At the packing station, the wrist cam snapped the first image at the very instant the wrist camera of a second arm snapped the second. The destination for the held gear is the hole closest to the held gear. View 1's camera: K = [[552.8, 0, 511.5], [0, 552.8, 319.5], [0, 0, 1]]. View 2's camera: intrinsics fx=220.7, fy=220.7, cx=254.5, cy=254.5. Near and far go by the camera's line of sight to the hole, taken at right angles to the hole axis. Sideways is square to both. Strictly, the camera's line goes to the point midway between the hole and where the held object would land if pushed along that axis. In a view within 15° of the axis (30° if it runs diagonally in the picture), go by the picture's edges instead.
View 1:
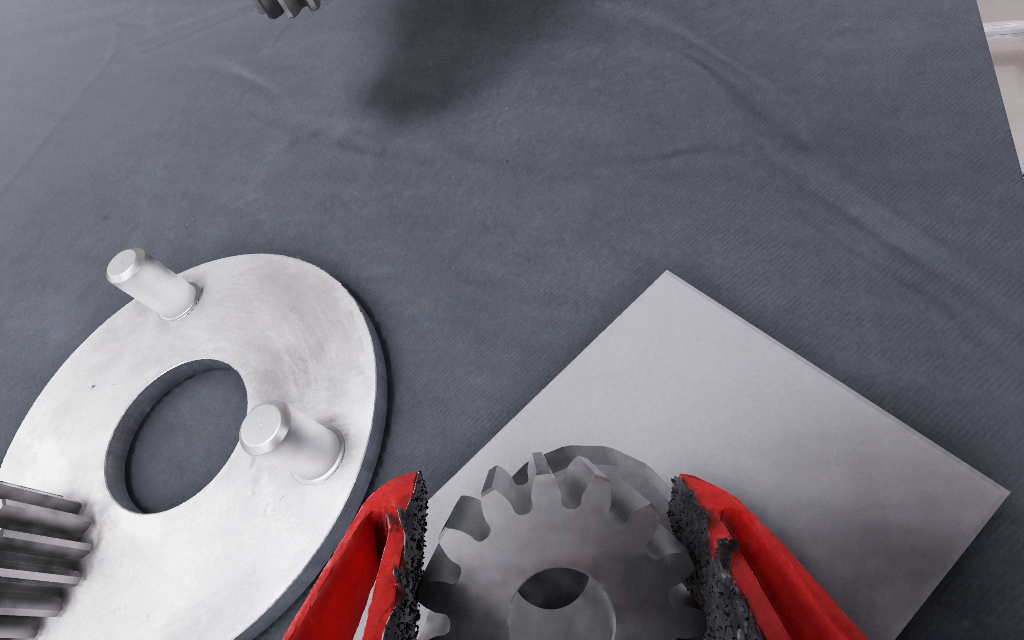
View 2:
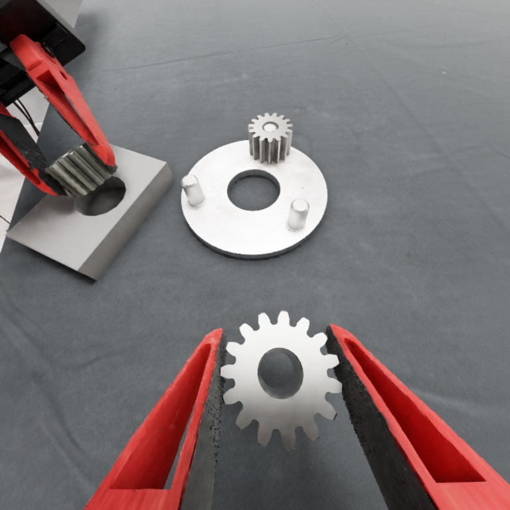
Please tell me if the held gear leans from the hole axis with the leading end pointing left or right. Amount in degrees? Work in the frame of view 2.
4 deg right

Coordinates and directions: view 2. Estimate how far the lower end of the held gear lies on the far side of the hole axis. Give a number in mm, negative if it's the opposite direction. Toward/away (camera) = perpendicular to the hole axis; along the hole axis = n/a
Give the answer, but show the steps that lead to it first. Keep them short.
Leading end at (97, 181), hole at (100, 194)
Gap along the axis ≈ 10.1 mm
Pushed straight in, it lands at (105, 189)
Its miss has a component of 1.3 px away from the camera
Scale that way ≈ 0.82 px/mm
Offset = 1.3 / 0.82 = 1.6 mm
So: 1.6

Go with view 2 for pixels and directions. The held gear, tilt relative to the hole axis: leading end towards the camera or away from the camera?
towards
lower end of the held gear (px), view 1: (550, 566)
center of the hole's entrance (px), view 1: (583, 552)
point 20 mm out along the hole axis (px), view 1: (566, 535)
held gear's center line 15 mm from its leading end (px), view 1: (555, 595)
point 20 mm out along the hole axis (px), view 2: (83, 178)
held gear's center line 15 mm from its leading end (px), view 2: (80, 166)
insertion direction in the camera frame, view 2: [0.04, 0.43, 0.90]
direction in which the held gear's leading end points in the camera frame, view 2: [0.40, 0.61, 0.68]
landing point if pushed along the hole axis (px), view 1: (559, 572)

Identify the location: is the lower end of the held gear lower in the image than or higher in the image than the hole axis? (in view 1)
lower

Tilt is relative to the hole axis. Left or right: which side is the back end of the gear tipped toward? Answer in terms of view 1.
Right

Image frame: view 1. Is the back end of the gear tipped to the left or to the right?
right
